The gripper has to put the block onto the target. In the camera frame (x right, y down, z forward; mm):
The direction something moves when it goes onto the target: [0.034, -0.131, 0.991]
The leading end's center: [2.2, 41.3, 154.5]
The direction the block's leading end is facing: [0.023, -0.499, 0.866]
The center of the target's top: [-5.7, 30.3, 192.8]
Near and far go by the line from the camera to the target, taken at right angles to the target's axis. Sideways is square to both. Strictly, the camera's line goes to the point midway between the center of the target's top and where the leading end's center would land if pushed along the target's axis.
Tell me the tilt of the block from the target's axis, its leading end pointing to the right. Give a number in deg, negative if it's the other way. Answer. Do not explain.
-3
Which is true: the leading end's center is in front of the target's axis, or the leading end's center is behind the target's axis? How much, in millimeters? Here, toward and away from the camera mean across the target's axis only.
4.6 mm behind
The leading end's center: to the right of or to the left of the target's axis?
right
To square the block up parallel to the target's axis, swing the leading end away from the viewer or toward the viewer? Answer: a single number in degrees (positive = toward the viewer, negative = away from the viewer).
-22
